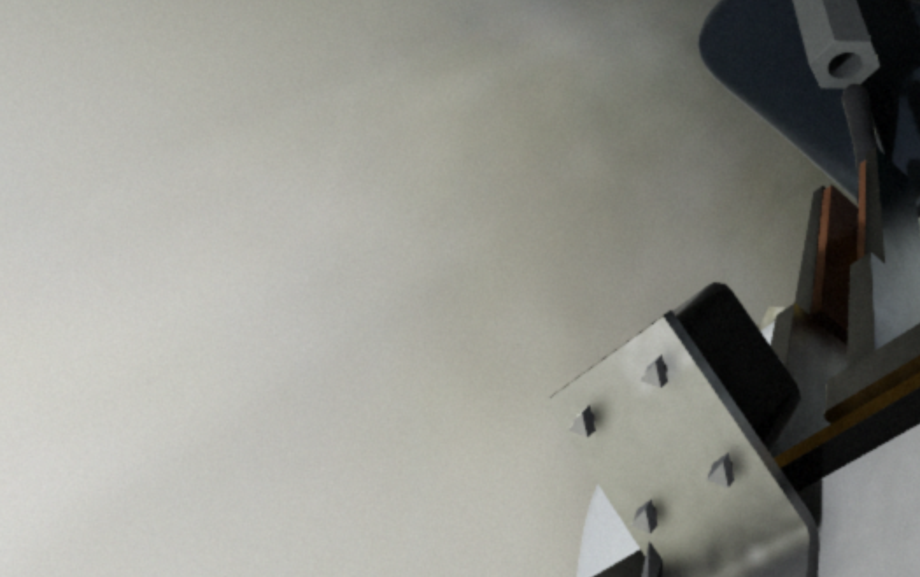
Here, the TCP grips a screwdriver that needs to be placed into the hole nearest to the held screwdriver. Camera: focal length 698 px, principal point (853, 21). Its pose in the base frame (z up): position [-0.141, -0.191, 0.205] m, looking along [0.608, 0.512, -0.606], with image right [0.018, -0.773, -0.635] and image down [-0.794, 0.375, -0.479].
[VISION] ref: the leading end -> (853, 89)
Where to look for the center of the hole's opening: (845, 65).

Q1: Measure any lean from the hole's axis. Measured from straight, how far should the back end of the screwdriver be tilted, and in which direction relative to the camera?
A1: 6°, away from the camera
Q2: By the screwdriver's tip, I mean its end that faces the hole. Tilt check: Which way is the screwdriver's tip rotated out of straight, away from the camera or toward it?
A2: The tip is rotated 6° away from the camera.
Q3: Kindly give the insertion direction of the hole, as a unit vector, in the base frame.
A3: [0.95, 0.31, 0.00]
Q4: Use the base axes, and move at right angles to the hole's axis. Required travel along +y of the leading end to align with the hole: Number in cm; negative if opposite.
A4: 0.0
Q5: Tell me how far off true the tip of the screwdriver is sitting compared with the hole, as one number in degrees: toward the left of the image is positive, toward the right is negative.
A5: -4°
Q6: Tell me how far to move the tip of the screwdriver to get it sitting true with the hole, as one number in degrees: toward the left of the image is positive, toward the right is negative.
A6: 4°
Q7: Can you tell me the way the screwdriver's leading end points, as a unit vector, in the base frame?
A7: [0.95, 0.30, -0.12]
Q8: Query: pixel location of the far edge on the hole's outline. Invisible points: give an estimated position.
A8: (849, 77)
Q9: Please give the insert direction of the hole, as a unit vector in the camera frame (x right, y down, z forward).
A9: [-0.22, -0.64, 0.74]
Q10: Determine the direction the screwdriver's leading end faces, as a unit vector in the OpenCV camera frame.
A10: [-0.14, -0.58, 0.80]
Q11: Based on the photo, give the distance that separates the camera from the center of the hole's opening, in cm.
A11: 25.4 cm
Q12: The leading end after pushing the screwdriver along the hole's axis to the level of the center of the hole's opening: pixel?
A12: (846, 65)
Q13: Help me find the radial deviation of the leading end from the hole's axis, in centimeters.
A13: 0.0 cm
